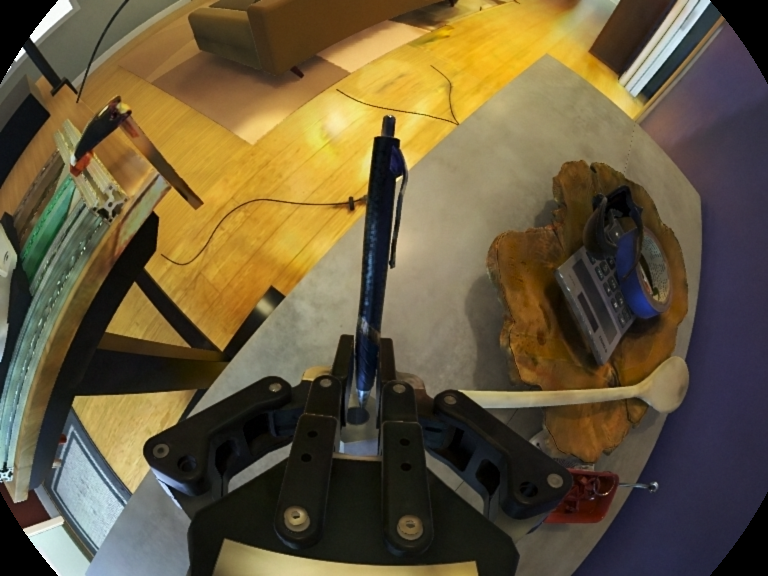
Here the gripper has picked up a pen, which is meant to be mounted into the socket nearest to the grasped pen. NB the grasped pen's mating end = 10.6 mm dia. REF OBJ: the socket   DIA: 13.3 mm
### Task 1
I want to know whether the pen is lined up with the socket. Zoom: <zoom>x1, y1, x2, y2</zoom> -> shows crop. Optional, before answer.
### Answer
<zoom>320, 340, 420, 440</zoom>
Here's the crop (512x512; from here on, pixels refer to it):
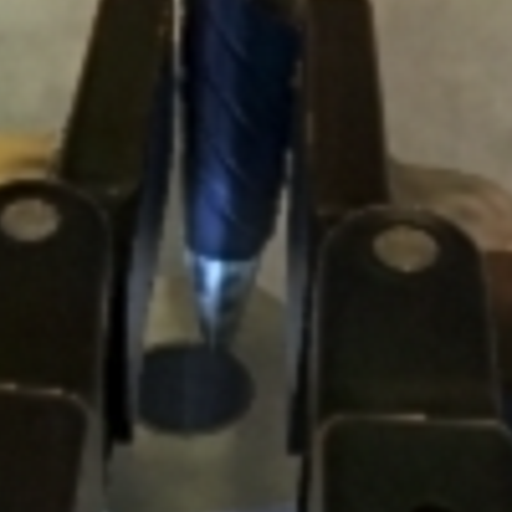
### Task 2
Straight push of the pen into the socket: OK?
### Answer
No. Shift the pen 3.4 mm to the left and 5.5 mm nearer to the camera. Then push it straight in.
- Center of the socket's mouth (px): (183, 387)
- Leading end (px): (217, 344)
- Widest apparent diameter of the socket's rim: 127 px
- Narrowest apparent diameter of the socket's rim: 85 px
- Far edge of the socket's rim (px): (186, 345)
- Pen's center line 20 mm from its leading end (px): (229, 198)
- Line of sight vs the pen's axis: 48 degrees
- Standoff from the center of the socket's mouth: 1.6 mm
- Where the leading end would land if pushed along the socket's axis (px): (217, 354)
